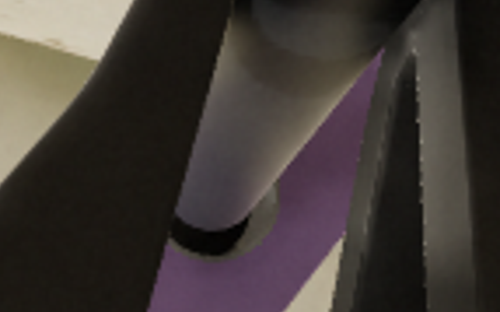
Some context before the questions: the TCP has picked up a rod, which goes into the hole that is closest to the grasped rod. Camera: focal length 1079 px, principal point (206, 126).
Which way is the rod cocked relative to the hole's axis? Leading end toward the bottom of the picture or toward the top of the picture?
down
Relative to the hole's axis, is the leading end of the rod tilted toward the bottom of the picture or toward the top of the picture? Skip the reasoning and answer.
down
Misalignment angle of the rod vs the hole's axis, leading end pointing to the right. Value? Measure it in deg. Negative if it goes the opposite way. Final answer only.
6
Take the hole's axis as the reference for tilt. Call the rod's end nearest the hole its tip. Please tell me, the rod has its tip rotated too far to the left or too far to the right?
Too far to the right.
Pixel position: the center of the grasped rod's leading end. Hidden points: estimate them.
(211, 181)
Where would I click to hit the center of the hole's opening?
(213, 191)
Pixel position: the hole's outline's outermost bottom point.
(213, 256)
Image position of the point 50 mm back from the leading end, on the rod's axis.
(253, 102)
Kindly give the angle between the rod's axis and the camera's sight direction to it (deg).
14°
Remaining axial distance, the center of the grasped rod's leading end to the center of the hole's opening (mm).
Can't tell exactly from nearly end-on: roughly 0 to 13 mm. A look from the side would help.
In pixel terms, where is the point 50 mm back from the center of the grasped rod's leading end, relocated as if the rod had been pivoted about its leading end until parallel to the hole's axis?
(294, 128)
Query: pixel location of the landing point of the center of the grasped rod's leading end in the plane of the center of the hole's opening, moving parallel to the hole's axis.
(203, 186)
